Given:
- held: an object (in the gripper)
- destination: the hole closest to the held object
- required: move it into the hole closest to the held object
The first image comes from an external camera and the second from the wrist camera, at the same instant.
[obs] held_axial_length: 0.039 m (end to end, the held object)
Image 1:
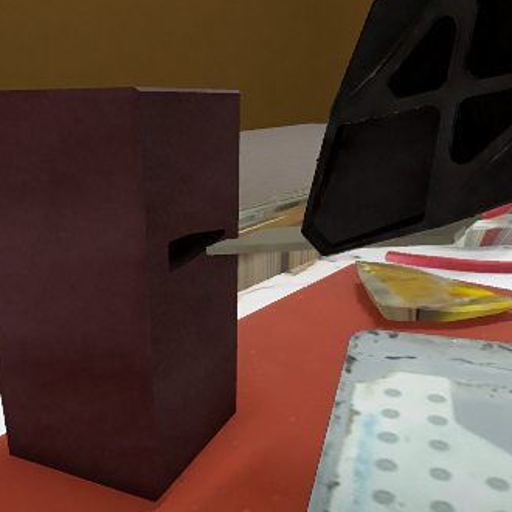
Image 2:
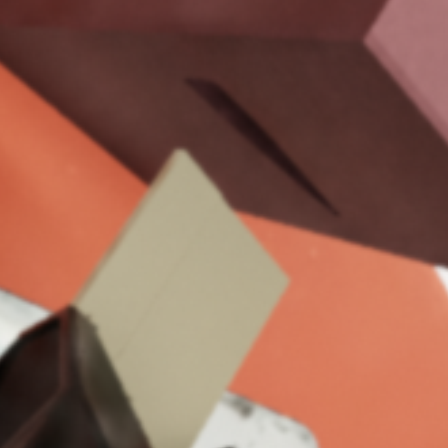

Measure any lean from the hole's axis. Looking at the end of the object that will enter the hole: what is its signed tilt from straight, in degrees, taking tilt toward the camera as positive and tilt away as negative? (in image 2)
-13°

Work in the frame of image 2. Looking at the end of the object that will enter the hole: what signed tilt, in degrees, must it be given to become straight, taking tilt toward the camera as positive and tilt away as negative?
13°

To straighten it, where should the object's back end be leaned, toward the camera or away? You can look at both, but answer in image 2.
It should be leaned away from the camera.

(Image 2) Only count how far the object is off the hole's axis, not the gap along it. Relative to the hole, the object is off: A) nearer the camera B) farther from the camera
A

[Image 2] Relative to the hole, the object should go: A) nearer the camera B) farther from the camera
B
